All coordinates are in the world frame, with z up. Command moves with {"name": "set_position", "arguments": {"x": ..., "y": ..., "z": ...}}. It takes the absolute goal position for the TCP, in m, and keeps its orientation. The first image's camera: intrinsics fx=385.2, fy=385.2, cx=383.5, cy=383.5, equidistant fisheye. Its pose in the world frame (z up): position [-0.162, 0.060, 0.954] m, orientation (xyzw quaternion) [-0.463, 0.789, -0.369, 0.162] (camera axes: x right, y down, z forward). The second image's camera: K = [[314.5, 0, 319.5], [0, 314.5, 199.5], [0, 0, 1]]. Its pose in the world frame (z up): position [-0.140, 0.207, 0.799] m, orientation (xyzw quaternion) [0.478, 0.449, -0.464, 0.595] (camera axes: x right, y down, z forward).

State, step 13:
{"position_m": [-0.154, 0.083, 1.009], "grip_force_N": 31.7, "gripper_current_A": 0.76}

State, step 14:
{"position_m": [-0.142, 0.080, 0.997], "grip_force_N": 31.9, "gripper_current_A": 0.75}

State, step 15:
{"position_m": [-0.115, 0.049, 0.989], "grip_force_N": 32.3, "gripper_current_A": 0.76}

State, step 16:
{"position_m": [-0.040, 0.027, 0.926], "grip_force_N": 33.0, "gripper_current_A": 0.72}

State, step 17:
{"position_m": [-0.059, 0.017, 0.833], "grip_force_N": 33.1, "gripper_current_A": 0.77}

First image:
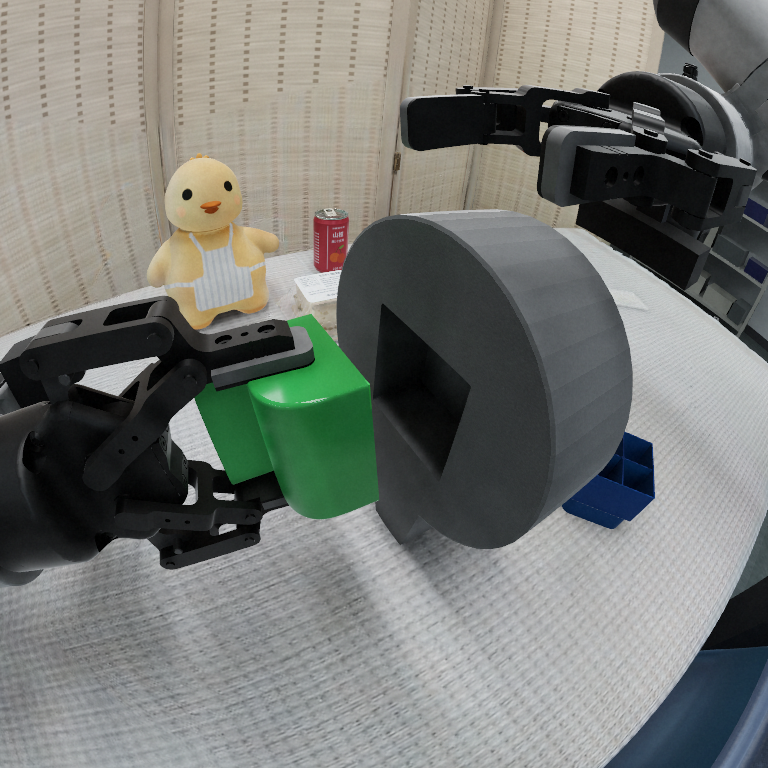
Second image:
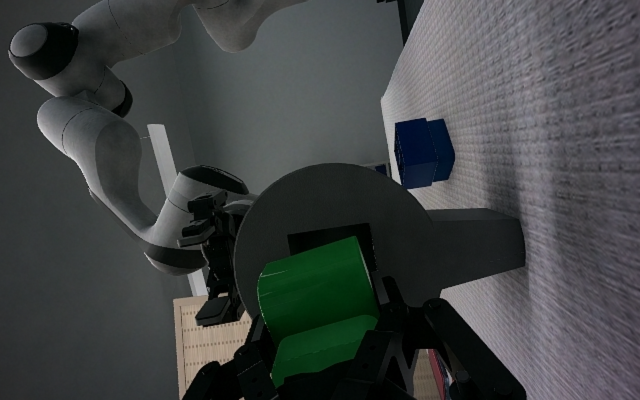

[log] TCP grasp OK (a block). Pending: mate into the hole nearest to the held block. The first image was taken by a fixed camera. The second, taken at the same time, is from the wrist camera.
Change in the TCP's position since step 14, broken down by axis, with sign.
[0.083, -0.063, -0.164]

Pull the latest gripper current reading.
0.77 A

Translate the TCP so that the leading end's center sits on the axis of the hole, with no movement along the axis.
{"name": "set_position", "arguments": {"x": -0.063, "y": 0.017, "z": 0.829}}
